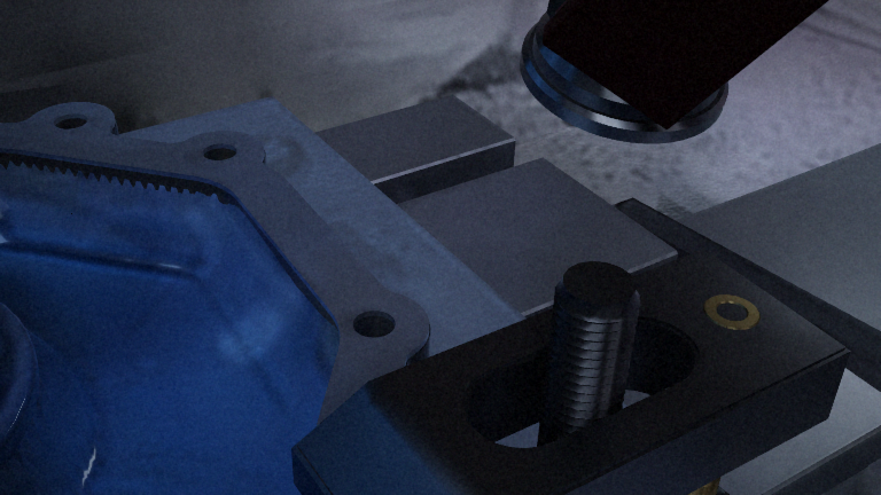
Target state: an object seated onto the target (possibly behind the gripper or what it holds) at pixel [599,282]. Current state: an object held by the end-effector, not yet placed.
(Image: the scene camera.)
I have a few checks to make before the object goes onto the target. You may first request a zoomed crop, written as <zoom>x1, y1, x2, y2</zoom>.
<zoom>411, 0, 881, 470</zoom>
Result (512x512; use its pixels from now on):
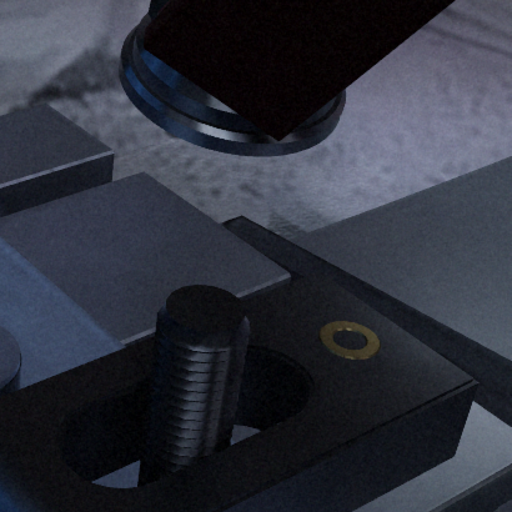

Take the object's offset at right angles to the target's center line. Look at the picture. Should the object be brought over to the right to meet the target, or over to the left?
right

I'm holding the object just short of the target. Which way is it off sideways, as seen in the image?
Left.

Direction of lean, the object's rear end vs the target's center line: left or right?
Right

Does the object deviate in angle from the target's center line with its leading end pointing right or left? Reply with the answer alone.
Left

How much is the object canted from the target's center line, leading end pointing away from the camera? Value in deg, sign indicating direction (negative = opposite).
9

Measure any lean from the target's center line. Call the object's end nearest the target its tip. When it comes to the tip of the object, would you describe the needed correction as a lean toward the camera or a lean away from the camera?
Toward

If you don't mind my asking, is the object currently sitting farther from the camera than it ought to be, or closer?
farther

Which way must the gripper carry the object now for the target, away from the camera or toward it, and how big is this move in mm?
Toward the camera, 3.8 mm.

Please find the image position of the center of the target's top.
(205, 307)

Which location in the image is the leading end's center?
(229, 83)

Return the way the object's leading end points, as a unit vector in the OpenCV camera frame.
[-0.12, 0.70, 0.70]

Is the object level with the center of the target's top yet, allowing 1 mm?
No

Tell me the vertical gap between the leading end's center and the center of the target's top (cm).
3.66 cm

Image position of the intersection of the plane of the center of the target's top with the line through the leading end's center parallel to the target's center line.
(200, 293)
